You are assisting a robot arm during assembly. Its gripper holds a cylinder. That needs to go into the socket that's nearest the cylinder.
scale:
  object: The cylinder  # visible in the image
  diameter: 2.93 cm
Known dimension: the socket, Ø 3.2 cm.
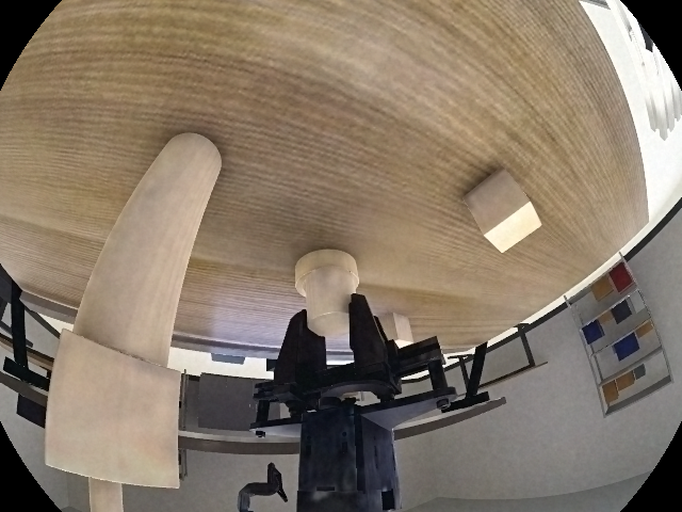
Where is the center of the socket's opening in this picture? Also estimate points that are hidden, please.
(327, 286)
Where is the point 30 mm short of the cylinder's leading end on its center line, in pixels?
(334, 324)
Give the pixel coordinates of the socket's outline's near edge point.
(326, 272)
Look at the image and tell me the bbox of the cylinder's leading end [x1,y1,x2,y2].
[305, 265, 353, 294]
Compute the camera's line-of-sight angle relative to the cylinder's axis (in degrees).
53 degrees
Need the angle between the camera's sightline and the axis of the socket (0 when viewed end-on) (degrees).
60 degrees
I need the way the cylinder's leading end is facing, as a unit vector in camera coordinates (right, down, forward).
[-0.11, -0.73, 0.67]
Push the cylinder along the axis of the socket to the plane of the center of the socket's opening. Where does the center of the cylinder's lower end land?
(329, 276)
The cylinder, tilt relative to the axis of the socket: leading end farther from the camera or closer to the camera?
farther
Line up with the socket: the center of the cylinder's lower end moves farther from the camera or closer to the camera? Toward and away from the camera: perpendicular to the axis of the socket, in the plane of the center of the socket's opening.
farther
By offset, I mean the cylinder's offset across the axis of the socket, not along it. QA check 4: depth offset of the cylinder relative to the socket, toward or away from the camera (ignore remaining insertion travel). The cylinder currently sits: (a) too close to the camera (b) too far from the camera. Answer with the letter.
a
